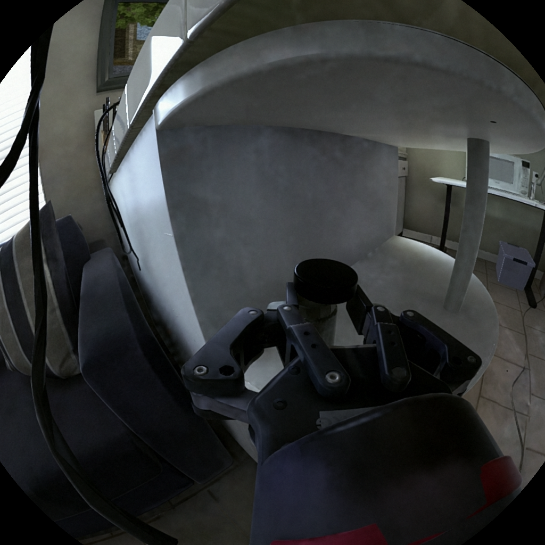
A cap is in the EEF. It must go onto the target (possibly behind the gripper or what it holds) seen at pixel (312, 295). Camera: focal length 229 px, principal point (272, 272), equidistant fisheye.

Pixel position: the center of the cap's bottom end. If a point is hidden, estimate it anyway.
(324, 286)

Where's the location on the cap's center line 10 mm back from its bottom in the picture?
(326, 273)

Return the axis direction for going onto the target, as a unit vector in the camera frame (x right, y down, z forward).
[0.09, 0.89, 0.45]

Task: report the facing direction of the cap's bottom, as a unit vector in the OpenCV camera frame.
[-0.02, 0.88, 0.47]

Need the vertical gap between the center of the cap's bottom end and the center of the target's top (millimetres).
19.8 mm

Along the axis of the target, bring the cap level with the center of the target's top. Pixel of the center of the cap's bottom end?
(323, 308)

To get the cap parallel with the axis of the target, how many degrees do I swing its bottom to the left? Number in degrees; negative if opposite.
-6

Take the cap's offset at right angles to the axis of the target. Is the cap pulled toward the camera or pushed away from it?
pulled
